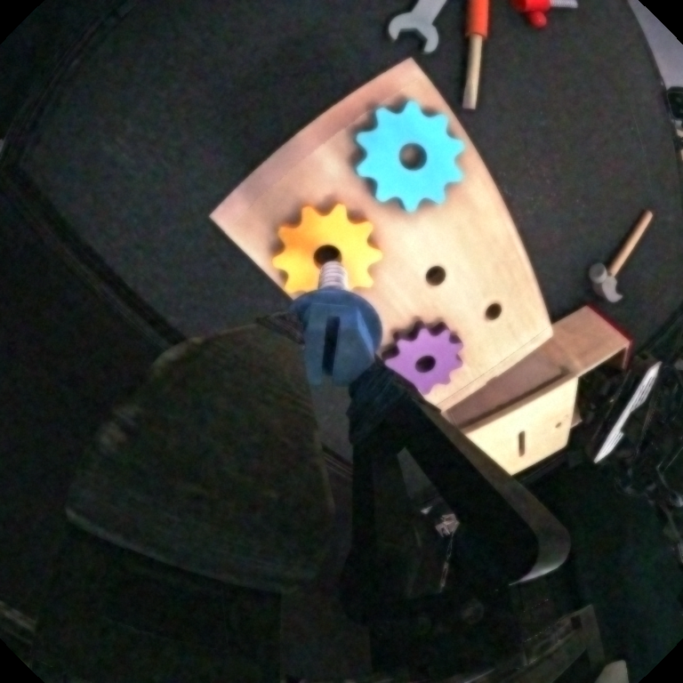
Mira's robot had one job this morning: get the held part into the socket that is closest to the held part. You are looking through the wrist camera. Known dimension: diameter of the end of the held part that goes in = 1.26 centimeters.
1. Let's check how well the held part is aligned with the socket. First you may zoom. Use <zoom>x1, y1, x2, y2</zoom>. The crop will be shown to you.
<zoom>280, 230, 400, 350</zoom>
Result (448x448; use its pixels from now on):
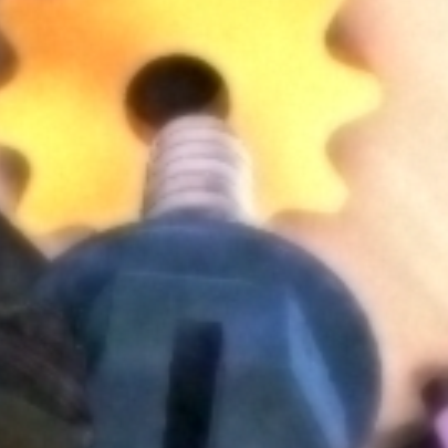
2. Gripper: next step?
Tilt the held part's rear end 6° to the right and 4° nearer to the camera, pivoting on its leading end. Move the held part 1.3 mm to the left and 3.6 mm nearer to the camera. Then push it straight in.
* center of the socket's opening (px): [177, 104]
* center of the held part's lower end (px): [196, 152]
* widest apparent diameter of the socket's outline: 105 px
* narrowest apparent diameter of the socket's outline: 98 px
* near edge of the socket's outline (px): [167, 55]
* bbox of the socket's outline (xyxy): [124, 54, 229, 153]
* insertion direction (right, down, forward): [-0.09, -0.55, 0.83]
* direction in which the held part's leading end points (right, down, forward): [0.00, -0.62, 0.78]
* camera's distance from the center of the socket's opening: 15.0 cm
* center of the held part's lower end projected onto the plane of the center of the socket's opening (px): [191, 128]
